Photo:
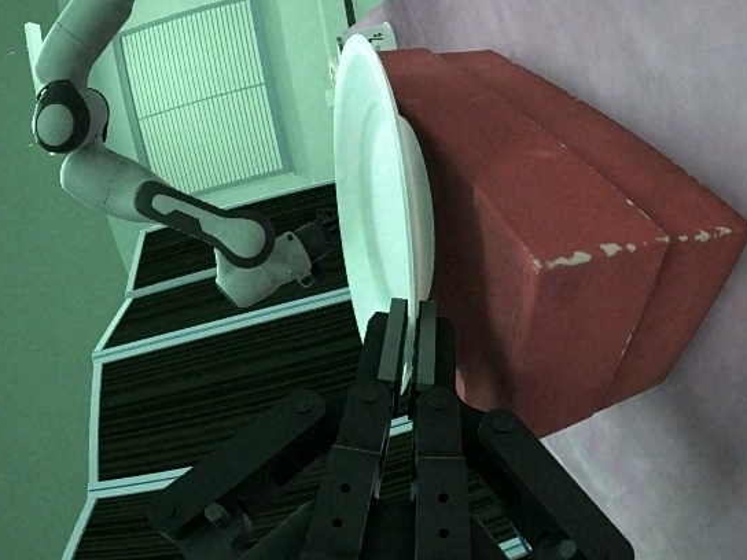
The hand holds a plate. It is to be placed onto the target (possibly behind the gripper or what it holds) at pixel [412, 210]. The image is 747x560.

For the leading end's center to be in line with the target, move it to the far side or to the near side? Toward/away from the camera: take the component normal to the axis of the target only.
far side

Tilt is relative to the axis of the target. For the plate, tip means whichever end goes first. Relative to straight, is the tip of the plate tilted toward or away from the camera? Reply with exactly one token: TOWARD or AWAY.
AWAY

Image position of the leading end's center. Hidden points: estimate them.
(401, 213)

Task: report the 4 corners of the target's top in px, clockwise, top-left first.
(354, 54), (541, 260), (496, 456), (371, 195)

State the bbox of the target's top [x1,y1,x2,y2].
[354, 54, 541, 456]

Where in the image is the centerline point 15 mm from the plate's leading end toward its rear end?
(372, 216)

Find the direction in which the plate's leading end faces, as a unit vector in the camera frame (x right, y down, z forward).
[0.96, -0.14, 0.23]

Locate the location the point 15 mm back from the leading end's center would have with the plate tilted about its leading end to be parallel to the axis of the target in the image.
(373, 219)

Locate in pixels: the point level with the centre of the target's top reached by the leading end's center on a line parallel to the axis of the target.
(419, 209)

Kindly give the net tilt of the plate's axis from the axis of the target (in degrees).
7°
